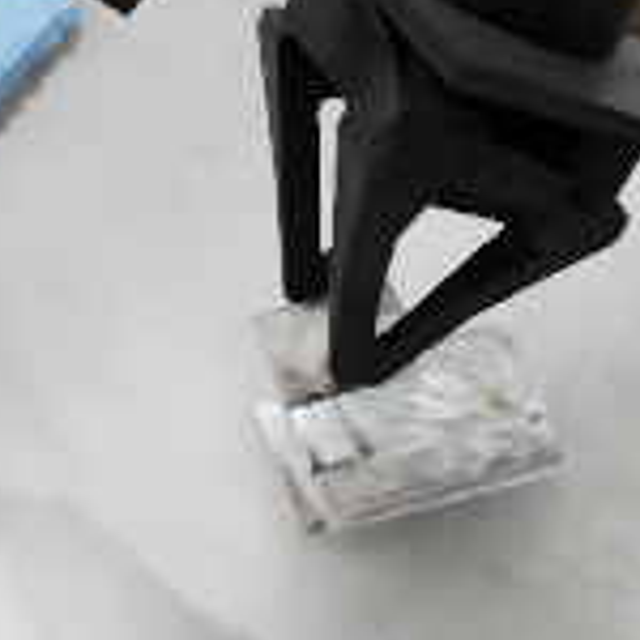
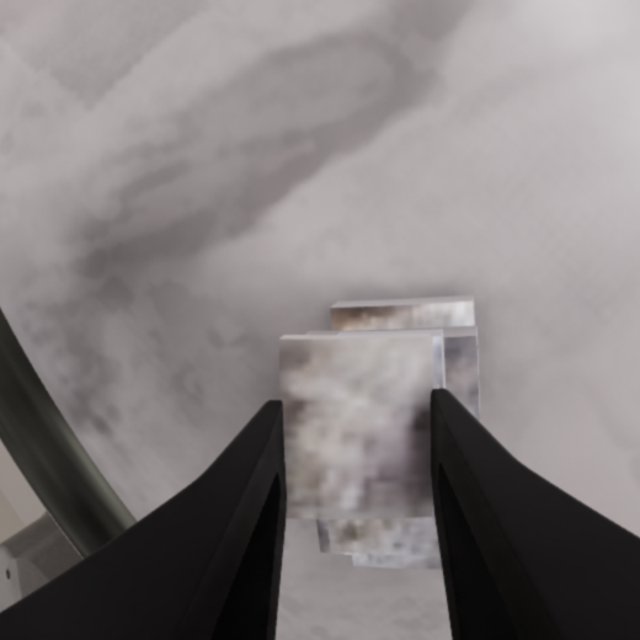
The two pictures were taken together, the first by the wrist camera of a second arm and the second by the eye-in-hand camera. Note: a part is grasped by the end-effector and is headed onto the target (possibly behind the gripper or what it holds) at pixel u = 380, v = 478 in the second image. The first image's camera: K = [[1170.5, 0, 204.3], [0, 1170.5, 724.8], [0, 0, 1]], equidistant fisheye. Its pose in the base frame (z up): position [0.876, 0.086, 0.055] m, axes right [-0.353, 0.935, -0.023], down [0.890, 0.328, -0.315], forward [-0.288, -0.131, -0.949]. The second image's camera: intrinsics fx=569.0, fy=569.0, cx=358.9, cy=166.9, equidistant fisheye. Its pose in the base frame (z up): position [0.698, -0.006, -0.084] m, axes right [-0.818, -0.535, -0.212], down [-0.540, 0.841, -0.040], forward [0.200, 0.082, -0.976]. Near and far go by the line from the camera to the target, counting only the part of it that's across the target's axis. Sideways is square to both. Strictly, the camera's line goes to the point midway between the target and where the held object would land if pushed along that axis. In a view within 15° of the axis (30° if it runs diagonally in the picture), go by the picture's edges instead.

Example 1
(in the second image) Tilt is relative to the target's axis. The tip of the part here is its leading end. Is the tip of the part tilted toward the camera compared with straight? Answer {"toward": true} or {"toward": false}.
{"toward": false}

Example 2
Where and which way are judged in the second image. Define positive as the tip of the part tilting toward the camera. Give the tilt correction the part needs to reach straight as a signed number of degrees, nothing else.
12.7

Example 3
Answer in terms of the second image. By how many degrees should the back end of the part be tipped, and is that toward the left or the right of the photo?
8.2°, toward the left.

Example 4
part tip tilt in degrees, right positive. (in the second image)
-8.2

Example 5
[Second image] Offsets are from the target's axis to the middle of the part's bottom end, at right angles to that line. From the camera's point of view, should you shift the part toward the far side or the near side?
The far side

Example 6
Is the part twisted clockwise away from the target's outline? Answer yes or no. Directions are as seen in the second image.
Yes
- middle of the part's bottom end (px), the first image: (340, 353)
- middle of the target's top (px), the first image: (427, 390)
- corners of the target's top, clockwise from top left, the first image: (322, 366), (487, 329), (531, 416), (361, 458)
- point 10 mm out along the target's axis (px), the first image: (432, 370)
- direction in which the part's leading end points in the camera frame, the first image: [0.22, 0.47, 0.86]
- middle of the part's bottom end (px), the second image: (357, 422)
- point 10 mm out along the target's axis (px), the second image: (373, 496)
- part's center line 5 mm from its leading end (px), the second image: (357, 428)
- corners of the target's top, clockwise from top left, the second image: (312, 389), (437, 389), (443, 556), (330, 551)
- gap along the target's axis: 26 mm
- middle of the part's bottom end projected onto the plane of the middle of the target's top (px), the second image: (379, 383)
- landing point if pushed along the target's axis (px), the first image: (333, 408)

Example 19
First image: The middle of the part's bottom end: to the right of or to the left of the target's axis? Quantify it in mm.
left, 25 mm
